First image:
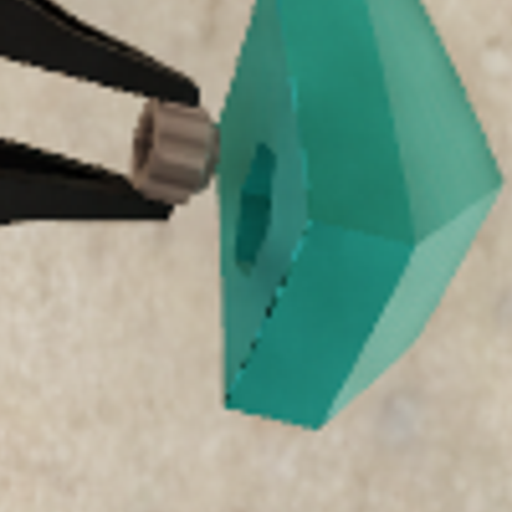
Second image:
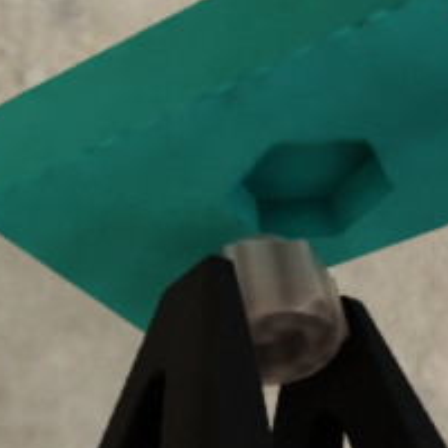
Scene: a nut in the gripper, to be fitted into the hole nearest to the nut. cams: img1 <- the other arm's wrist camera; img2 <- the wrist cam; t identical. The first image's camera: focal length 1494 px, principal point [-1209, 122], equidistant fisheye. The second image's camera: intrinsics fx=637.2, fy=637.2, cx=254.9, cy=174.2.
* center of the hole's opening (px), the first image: [254, 208]
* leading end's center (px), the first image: [209, 157]
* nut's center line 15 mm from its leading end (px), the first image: [146, 142]
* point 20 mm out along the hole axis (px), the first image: [168, 188]
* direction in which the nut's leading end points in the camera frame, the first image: [0.80, 0.19, -0.56]
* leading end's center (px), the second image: [258, 262]
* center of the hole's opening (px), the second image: [309, 193]
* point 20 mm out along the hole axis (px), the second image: [331, 301]
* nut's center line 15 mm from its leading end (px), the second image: [272, 348]
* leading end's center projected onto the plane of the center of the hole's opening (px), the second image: [251, 208]
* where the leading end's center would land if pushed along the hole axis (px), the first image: [254, 167]
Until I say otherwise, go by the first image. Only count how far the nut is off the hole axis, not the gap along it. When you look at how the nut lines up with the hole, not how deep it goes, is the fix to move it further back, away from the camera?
No
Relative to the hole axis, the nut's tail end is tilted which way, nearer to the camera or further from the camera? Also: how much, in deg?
nearer, 5°
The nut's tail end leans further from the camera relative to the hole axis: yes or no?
no
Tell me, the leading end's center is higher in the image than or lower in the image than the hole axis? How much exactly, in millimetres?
higher, 7.6 mm
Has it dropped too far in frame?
No
